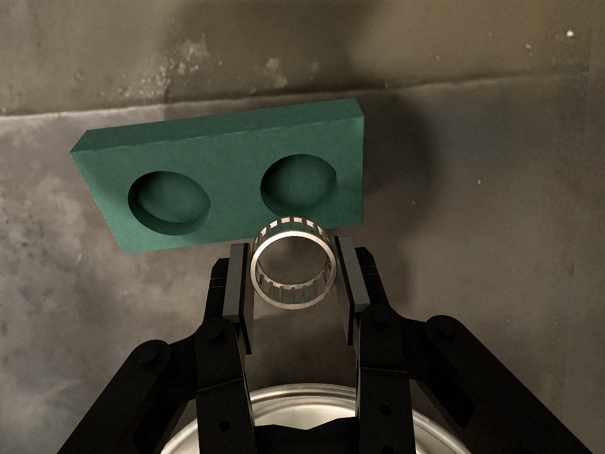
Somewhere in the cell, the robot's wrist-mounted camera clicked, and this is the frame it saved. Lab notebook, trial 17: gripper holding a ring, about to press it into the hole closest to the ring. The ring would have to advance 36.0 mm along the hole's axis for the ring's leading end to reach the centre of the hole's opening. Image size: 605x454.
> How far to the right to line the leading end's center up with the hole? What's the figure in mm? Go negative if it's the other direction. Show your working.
Leading end at (292, 252), hole at (300, 189)
Gap along the axis ≈ 36.0 mm
Pushed straight in, it lands at (287, 202)
Its miss has a component of 14.0 px to the left
Scale that way ≈ 2.05 px/mm
Offset = 14.0 / 2.05 = 6.8 mm
So: 6.8
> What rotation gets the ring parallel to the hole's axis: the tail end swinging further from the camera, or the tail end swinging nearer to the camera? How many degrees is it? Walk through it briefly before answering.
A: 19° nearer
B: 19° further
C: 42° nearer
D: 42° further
If it were straight, the ring would be seen about 43° from end-on
It's seen about 24° from end-on
Its tail end leans 43 - 24 = 19° nearer to the camera, so its leading end points further from the camera
So: B
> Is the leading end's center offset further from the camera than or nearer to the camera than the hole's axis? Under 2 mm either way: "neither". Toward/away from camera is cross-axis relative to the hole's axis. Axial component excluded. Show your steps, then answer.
Leading end at (292, 252), hole at (300, 189)
Gap along the axis ≈ 36.0 mm
Pushed straight in, it lands at (287, 202)
Its miss has a component of 11.6 px further from the camera
Scale that way ≈ 1.68 px/mm
Offset = 11.6 / 1.68 = 6.9 mm
So: Further
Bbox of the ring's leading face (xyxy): [252, 214, 331, 287]
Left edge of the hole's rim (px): (260, 193)
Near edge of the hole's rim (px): (296, 154)
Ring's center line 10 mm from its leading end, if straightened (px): (293, 269)
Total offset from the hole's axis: 9.7 mm
